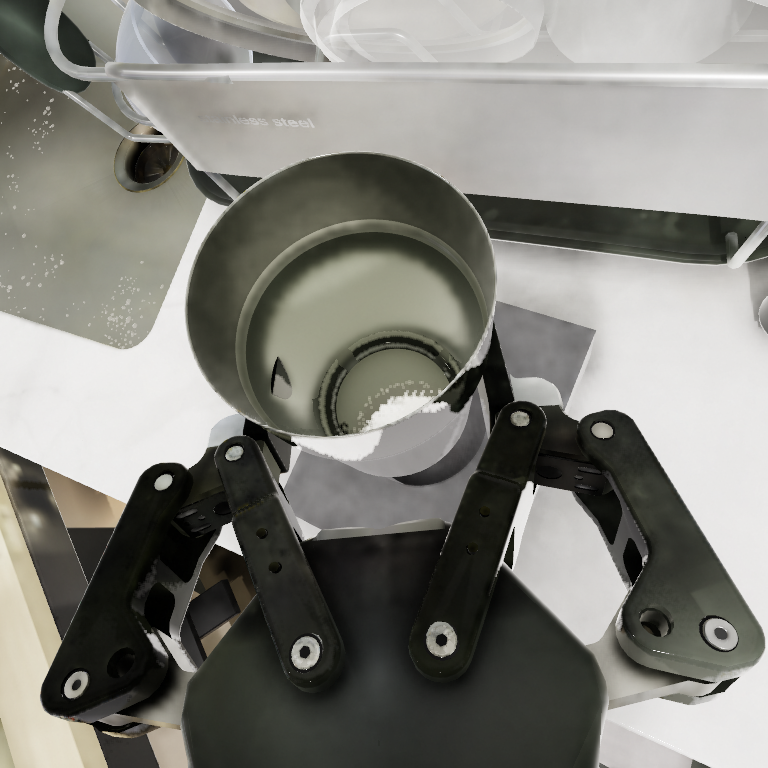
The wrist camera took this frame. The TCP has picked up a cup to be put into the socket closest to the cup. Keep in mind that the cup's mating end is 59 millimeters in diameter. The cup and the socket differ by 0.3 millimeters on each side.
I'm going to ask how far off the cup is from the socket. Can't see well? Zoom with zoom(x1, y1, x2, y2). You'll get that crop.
zoom(170, 160, 640, 630)
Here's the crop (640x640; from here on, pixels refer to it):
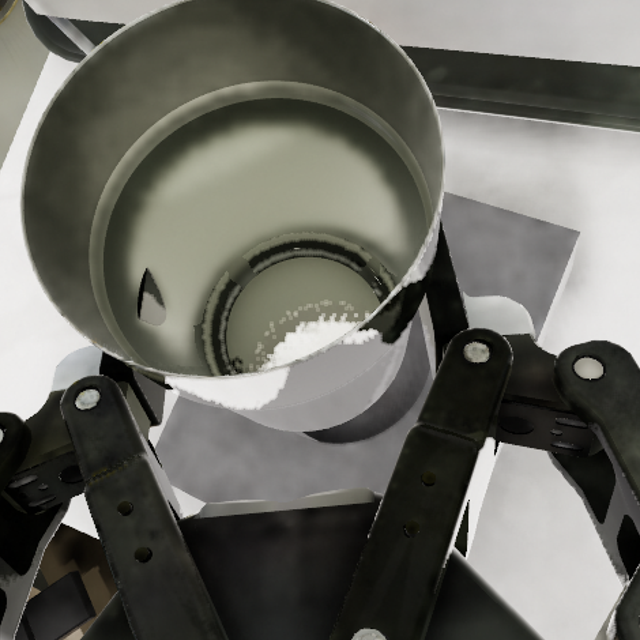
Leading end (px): (305, 332)
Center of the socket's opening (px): (338, 348)
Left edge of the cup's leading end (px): (214, 334)
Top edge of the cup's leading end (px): (305, 245)
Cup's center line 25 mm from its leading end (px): (292, 305)
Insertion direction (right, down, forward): [0.29, 0.24, 0.93]
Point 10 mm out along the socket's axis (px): (330, 342)
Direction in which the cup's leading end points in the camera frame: [0.15, 0.30, 0.94]
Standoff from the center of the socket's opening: 29.8 mm
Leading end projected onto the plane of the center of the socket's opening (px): (330, 351)
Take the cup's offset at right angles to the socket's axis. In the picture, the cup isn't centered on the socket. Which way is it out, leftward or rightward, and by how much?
Leftward, 2.5 mm
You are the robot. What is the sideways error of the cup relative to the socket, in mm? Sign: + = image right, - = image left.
-2.5 mm
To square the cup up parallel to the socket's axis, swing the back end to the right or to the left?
Left
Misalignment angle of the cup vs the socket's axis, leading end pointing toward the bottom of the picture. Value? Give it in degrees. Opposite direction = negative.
3
